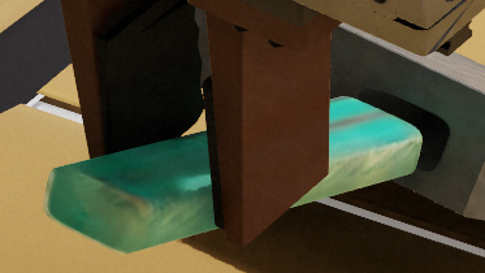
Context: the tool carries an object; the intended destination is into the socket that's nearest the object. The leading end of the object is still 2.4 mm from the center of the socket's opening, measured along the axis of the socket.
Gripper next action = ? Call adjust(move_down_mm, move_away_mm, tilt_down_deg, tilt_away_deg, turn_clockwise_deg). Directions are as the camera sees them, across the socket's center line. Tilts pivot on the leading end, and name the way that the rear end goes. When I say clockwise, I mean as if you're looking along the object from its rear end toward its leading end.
adjust(-1.6, -2.6, -15, -3, 0)
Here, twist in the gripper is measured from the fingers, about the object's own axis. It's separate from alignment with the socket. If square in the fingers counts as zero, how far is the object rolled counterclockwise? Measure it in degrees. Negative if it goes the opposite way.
-1
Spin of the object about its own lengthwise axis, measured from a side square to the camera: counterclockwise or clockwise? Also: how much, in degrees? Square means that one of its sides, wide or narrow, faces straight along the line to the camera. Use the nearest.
Clockwise, 34°
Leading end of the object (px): (380, 133)
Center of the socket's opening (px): (398, 129)
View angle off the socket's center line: 30°
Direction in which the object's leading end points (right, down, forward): [0.55, -0.12, 0.82]
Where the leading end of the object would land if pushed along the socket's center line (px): (385, 135)
